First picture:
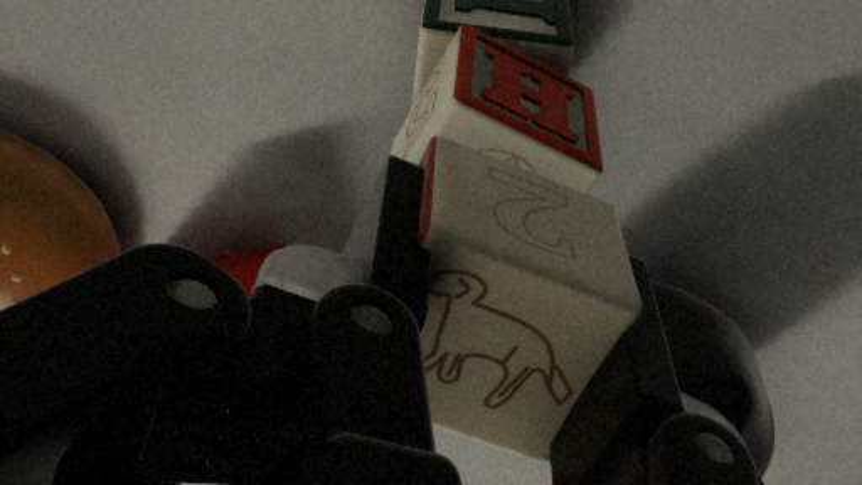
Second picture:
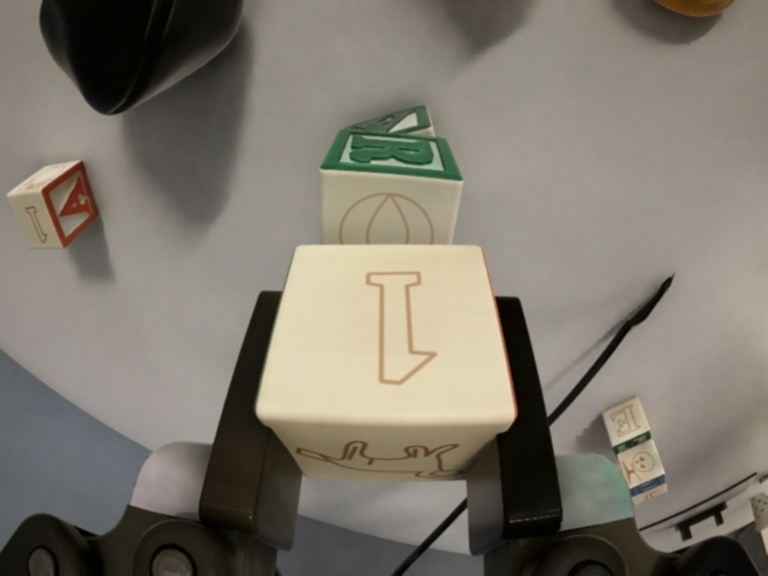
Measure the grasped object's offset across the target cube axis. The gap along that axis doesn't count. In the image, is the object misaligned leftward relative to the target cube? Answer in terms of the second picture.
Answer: No

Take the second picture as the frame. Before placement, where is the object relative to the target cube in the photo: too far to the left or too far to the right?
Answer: It's too far to the right.

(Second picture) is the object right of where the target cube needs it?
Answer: yes

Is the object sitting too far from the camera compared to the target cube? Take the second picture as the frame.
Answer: Yes

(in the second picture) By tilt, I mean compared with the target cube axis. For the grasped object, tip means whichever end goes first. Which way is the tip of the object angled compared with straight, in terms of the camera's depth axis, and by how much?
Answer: Toward the camera, 7.9°

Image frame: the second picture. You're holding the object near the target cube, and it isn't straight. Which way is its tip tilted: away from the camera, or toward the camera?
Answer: toward

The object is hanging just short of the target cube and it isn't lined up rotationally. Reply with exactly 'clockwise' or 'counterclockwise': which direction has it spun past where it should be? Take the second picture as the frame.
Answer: counterclockwise
